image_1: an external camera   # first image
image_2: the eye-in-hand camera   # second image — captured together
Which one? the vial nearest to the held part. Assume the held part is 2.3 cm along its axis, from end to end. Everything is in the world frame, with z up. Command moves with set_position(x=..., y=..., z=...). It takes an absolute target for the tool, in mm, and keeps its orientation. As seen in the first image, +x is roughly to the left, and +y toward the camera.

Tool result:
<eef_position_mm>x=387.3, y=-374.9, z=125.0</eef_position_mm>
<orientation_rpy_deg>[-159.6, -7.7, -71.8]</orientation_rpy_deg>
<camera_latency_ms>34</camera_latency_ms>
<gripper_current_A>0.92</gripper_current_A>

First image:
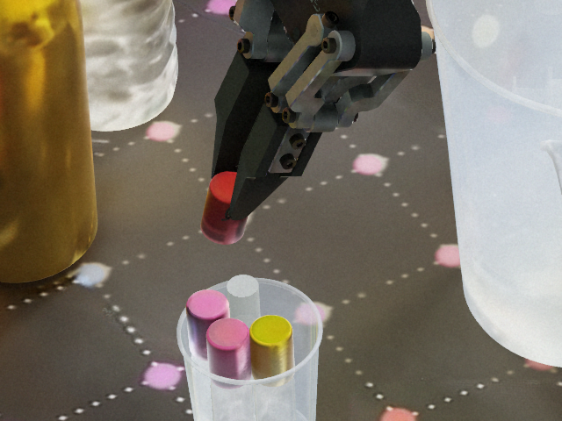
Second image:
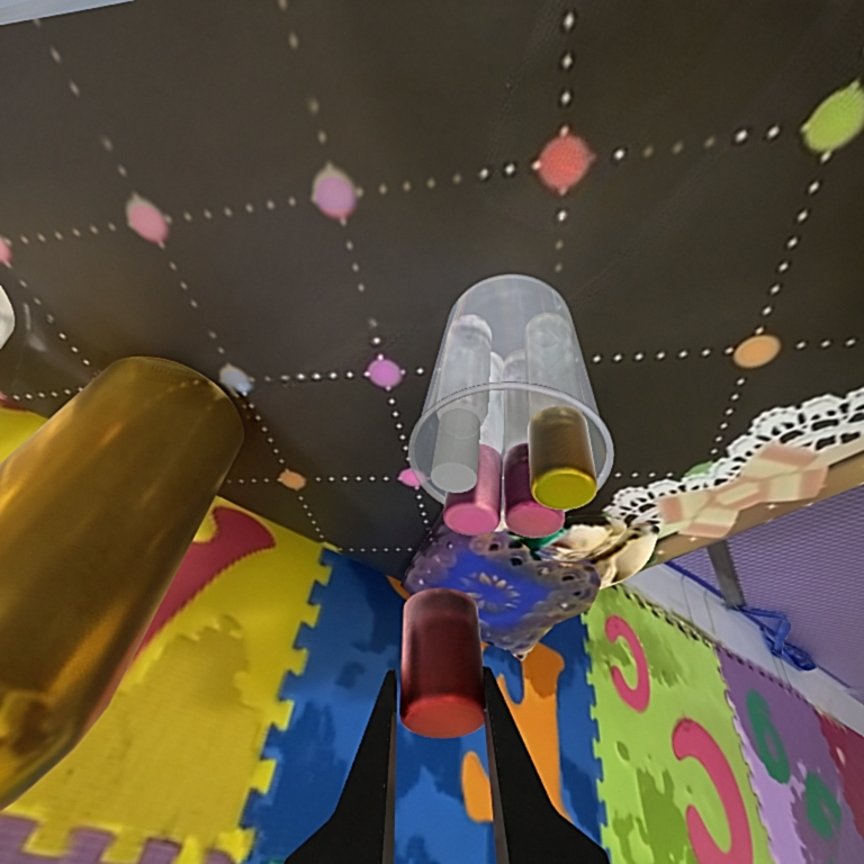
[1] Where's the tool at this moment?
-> x=387.3, y=-374.9, z=125.0
